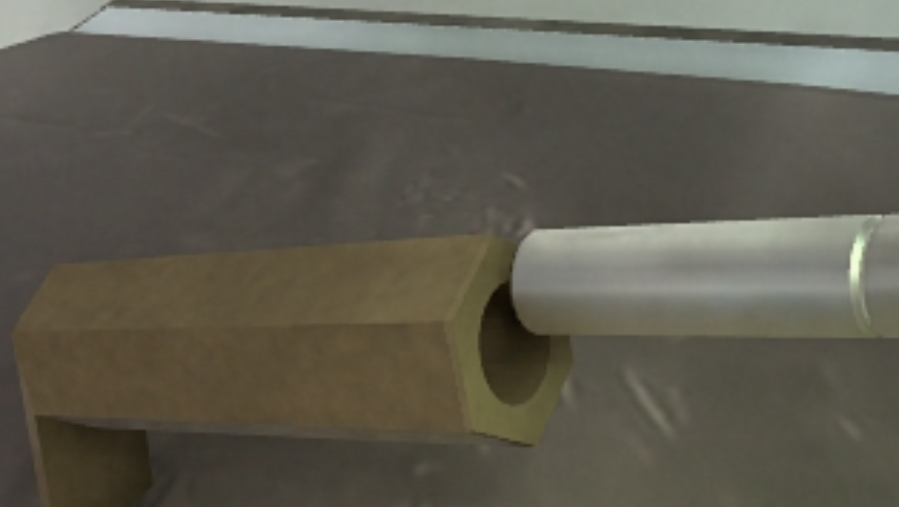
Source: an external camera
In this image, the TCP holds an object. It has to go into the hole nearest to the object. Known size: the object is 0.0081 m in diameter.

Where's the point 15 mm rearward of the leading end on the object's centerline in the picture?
[724, 278]
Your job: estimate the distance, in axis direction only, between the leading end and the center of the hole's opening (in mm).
1.6
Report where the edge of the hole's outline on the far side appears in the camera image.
[550, 340]
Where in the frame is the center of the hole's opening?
[515, 342]
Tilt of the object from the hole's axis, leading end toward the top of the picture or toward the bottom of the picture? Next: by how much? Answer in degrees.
1 degree up
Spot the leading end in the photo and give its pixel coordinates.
[532, 282]
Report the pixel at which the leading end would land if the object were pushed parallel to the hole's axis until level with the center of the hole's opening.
[513, 283]
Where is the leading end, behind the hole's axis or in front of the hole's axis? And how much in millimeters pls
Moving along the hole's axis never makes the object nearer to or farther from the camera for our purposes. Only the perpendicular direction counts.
0.1 mm in front
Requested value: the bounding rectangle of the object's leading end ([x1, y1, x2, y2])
[503, 230, 559, 333]
